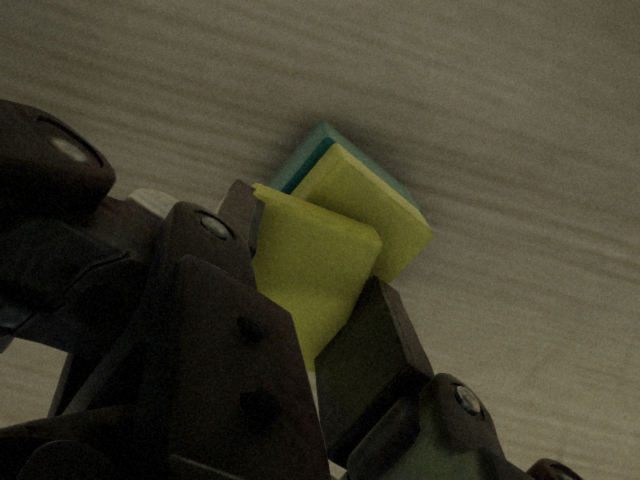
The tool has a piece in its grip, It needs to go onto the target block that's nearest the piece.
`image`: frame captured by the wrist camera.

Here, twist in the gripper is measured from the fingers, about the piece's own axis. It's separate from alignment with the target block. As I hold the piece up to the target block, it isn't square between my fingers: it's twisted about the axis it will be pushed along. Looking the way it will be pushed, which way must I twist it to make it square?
Clockwise

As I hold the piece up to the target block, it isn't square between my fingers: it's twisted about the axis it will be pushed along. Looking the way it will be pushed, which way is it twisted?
Counterclockwise

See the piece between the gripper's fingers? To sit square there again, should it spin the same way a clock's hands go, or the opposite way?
It should spin the same way as a clock's hands, by 15°.

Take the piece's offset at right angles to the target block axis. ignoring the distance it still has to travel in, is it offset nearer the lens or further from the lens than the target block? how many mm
further from the lens, 2 mm

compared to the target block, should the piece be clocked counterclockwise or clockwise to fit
clockwise

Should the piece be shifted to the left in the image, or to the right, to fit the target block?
It should be shifted to the right.

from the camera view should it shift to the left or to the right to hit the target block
to the right

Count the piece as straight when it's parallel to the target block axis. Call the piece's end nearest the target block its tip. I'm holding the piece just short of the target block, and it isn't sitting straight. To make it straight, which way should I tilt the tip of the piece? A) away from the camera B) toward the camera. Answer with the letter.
B

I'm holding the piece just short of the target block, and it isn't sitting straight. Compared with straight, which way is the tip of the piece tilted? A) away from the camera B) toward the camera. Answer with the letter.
A

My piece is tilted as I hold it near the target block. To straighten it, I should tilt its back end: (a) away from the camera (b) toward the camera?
a
